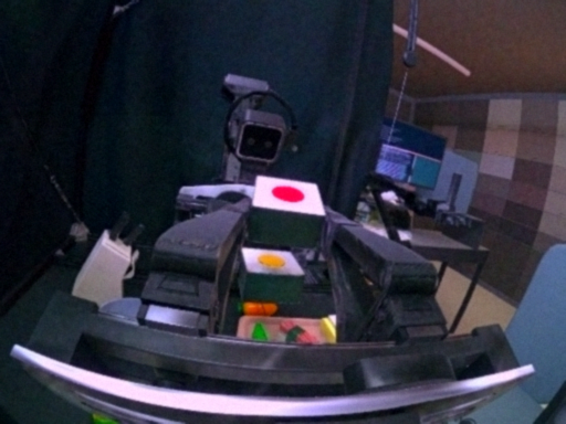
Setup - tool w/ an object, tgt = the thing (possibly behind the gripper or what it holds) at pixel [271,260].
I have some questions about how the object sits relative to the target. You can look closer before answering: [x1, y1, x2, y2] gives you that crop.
[210, 130, 380, 300]
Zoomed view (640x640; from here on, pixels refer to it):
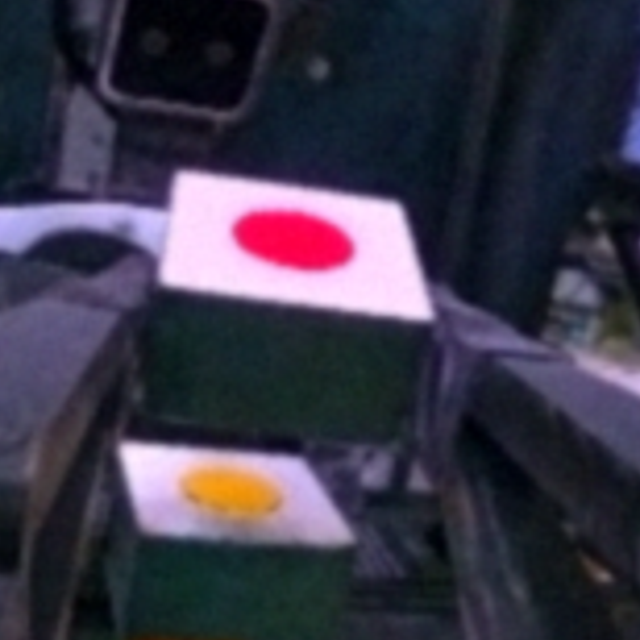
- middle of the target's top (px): (231, 488)
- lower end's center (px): (269, 361)
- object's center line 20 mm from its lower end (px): (291, 249)
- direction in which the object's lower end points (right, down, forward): [-0.16, 0.85, 0.50]
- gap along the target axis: 27.4 mm
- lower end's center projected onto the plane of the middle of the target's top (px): (237, 518)
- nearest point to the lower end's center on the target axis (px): (260, 340)

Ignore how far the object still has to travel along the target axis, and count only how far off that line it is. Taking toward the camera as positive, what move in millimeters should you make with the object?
-11.7 mm

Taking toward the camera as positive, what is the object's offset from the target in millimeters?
11.7 mm

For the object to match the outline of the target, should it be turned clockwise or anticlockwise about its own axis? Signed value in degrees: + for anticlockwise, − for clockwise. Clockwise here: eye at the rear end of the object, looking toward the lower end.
10

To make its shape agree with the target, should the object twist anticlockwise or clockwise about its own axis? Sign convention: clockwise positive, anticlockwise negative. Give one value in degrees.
-10

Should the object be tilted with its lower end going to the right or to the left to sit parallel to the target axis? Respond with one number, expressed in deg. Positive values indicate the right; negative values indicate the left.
0

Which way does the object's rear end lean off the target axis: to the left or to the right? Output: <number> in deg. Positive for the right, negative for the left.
0

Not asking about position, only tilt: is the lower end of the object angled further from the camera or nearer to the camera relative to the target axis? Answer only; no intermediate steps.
further

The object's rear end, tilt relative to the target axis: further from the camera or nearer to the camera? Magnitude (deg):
nearer, 18°
